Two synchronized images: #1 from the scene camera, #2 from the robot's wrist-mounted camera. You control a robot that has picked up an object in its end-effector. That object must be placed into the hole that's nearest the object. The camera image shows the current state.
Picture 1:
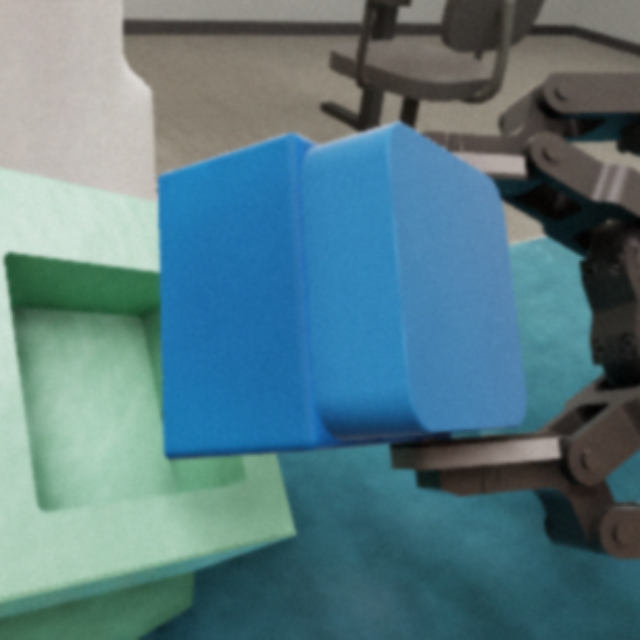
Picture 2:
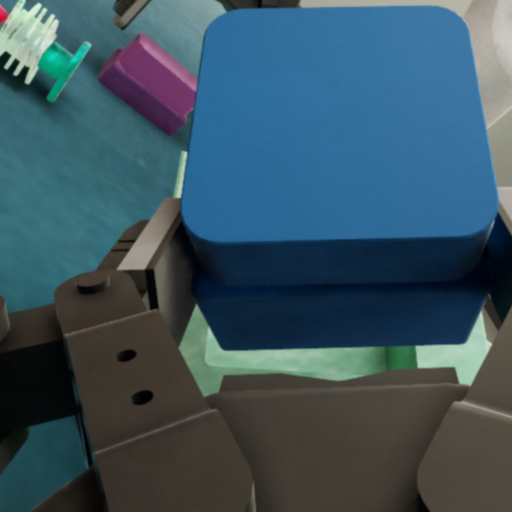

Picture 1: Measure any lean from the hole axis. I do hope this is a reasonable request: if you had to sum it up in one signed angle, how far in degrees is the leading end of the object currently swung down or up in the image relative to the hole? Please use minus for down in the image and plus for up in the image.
+15.9°
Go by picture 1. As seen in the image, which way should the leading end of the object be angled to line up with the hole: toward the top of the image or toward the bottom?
bottom
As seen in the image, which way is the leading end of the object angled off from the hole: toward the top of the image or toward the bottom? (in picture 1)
top
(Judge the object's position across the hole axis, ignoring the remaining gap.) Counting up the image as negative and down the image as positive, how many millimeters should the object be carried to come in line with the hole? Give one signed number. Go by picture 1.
-4 mm
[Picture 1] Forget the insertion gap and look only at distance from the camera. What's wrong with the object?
Too far from the camera.
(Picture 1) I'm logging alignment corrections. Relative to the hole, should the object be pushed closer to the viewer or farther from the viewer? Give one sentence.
It should be pushed closer to the viewer.
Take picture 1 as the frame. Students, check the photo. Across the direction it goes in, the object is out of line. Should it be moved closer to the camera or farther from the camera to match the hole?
Closer
